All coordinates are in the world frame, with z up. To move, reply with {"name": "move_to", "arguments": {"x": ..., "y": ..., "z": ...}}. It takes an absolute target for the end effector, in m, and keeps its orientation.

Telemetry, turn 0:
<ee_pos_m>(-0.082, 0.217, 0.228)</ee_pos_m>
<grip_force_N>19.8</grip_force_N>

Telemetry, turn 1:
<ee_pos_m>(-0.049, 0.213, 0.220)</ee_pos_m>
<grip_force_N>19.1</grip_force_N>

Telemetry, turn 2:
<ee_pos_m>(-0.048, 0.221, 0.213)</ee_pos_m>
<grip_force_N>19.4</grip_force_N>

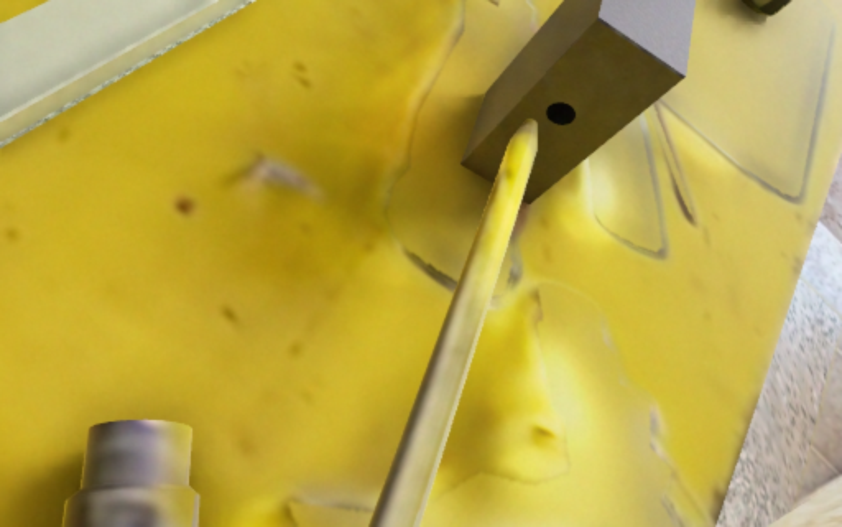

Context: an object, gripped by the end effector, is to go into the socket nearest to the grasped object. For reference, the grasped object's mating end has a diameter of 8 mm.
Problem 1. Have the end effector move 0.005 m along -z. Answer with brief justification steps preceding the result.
Now at (-0.048, 0.221, 0.213)
Move by (0.000, 0.000, -0.005)
x: -0.048 + 0.000 = -0.048
y: 0.221 + 0.000 = 0.221
z: 0.213 - 0.005 = 0.208
Answer: {"name": "move_to", "arguments": {"x": -0.048, "y": 0.221, "z": 0.208}}
